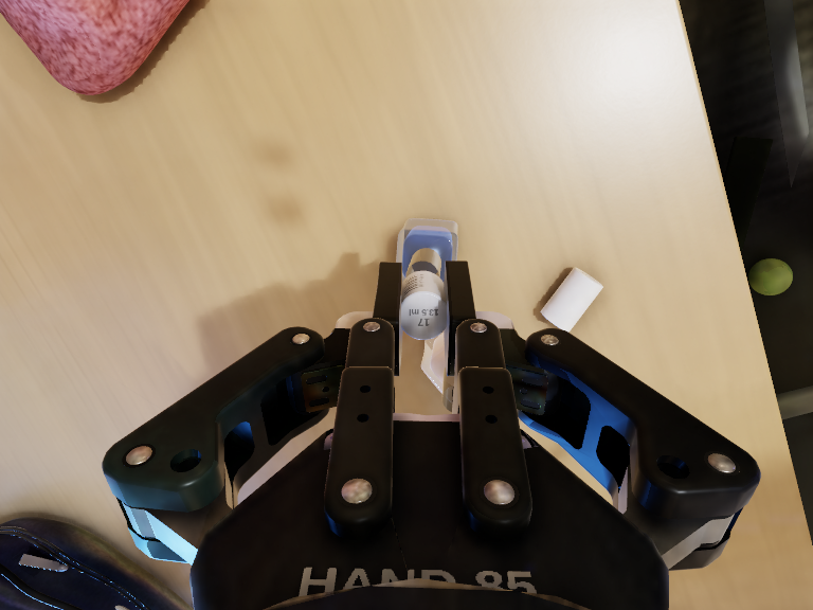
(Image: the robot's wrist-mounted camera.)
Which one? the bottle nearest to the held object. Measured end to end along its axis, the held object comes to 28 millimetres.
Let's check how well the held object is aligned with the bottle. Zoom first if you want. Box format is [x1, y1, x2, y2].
[380, 220, 490, 330]
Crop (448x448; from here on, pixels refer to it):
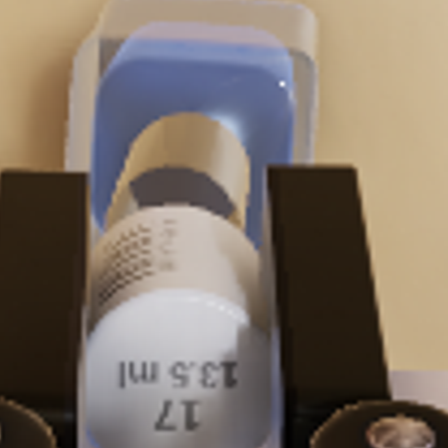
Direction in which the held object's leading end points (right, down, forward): [0.02, -0.29, 0.96]
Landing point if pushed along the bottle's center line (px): (180, 263)
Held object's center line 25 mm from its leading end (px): (177, 381)
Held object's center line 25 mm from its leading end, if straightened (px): (154, 383)
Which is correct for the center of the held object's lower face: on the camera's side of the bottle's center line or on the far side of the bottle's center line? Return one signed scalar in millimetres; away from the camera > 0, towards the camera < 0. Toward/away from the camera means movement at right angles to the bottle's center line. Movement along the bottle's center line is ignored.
2.9
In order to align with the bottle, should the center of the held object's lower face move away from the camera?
No
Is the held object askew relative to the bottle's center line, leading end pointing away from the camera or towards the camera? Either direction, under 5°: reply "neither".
neither
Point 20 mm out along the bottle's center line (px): (158, 289)
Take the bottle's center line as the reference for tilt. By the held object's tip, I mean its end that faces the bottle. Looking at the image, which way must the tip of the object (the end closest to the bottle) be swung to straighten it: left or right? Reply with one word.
right
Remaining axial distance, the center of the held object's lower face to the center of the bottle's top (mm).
Hard to tell when looking along the axis: roughly 0 to 16 mm. A side view would settle it.
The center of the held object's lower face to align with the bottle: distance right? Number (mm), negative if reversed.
-1.4
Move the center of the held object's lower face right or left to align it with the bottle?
Left
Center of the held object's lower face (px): (173, 296)
